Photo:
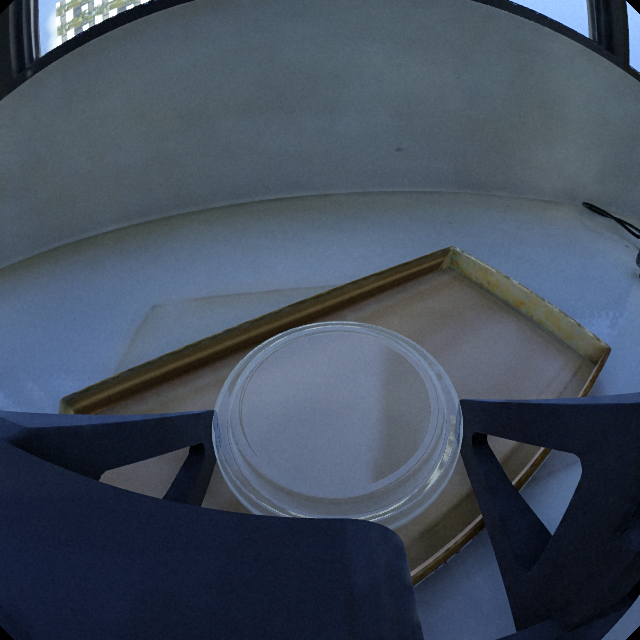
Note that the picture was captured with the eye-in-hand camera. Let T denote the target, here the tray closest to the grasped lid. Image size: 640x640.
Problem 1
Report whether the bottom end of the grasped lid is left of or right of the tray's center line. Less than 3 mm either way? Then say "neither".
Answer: Left
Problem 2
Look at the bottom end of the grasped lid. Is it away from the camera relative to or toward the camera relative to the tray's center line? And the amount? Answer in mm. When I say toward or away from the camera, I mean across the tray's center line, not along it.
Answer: Toward, 14.9 mm
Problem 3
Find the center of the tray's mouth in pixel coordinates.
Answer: [361, 394]
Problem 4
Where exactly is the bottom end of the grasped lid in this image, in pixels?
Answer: [337, 414]
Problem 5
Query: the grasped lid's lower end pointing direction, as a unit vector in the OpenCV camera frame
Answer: [0.05, 0.76, 0.65]
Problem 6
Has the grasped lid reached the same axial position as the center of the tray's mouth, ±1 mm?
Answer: No
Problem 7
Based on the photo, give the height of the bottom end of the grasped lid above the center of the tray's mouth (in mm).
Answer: 7.8 mm
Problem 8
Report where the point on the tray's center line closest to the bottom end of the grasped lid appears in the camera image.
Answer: [362, 381]
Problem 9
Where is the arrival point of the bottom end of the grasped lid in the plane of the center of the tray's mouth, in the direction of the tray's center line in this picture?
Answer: [337, 426]
